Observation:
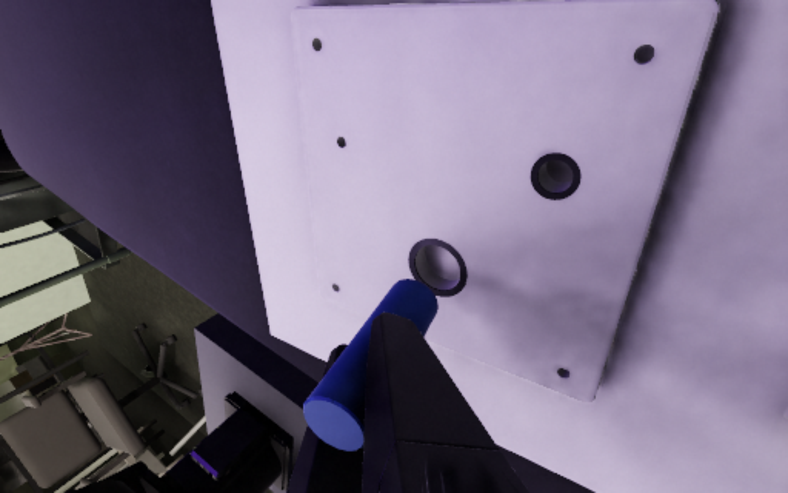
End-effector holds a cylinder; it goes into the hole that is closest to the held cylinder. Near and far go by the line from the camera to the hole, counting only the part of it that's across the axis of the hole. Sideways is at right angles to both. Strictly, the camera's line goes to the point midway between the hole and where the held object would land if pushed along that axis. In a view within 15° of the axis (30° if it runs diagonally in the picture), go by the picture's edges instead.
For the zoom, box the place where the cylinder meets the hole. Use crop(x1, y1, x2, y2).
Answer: crop(270, 150, 570, 450)
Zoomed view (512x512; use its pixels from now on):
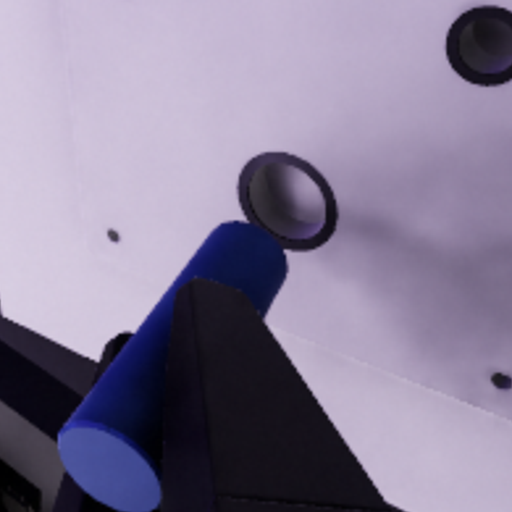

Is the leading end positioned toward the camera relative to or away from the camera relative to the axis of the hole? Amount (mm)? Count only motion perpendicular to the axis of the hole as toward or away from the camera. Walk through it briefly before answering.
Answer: Leading end at (247, 256), hole at (285, 202)
Gap along the axis ≈ 15.3 mm
Pushed straight in, it lands at (284, 218)
Its miss has a component of 12.2 px away from the camera
Scale that way ≈ 3.9 px/mm
Offset = 12.2 / 3.9 = 3.1 mm
So: away, 3.1 mm

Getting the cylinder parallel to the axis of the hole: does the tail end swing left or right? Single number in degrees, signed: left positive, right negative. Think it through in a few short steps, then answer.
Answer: Leading end at (247, 256)
30 mm back along its center line: (174, 369)
If it were straight, that would be at (150, 355)
The difference has a component of 26.2 px right
At about 6.7 px/mm, that's 26.2 / 6.7 = 3.9 mm
Its tail end leans asin(3.9 / 30) = 7° that way, so its leading end points left
So: +7
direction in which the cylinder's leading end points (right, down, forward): [0.40, -0.46, 0.79]
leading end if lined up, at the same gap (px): (247, 240)
